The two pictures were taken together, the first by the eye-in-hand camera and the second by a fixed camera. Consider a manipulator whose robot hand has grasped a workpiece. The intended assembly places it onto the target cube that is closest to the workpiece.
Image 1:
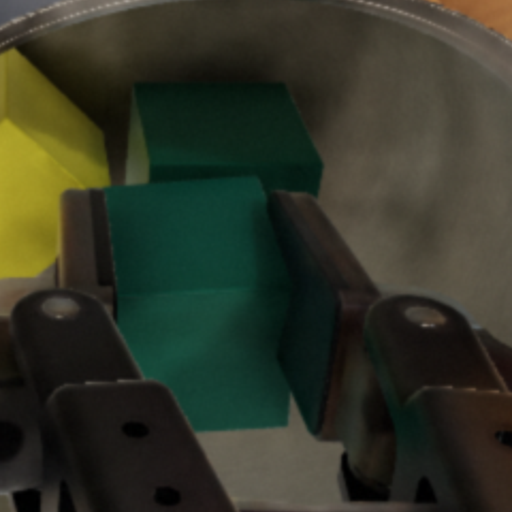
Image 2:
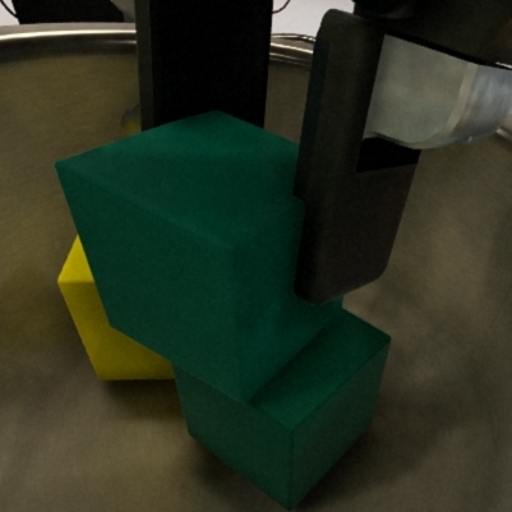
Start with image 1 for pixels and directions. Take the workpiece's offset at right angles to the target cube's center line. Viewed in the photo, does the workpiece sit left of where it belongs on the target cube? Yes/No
Yes
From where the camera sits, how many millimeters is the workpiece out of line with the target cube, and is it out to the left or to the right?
10.2 mm, to the left
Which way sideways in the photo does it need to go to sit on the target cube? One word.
right
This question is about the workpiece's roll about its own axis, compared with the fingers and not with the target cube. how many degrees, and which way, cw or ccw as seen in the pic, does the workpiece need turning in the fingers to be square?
7° cw
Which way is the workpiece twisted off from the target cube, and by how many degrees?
Counterclockwise, 5°
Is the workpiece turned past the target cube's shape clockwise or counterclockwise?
counterclockwise
